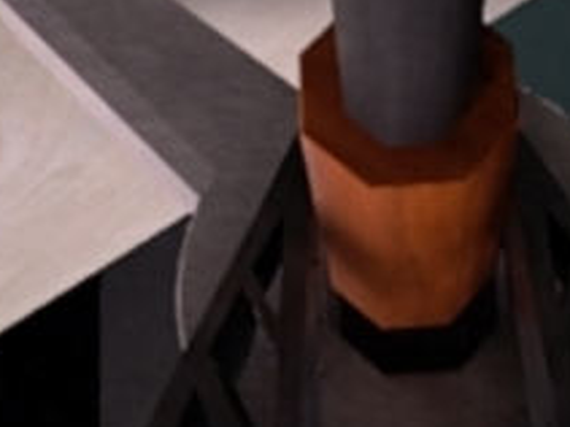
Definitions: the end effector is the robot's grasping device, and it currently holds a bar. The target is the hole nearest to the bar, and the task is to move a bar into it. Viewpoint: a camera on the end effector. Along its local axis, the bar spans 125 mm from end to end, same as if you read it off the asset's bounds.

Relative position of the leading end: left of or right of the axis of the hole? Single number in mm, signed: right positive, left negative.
-1
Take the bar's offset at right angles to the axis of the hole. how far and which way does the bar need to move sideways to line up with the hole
1 mm right
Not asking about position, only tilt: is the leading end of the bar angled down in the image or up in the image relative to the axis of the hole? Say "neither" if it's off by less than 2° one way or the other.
down
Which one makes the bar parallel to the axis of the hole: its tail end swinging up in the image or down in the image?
down
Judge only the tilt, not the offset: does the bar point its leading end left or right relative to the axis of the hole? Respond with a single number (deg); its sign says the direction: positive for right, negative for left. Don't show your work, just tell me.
-1
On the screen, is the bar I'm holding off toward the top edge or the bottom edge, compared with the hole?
top
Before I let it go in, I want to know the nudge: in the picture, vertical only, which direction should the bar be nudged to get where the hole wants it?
Down
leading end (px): (410, 251)
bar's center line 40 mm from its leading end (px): (408, 79)
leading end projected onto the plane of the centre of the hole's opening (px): (410, 254)
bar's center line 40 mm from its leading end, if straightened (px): (397, 124)
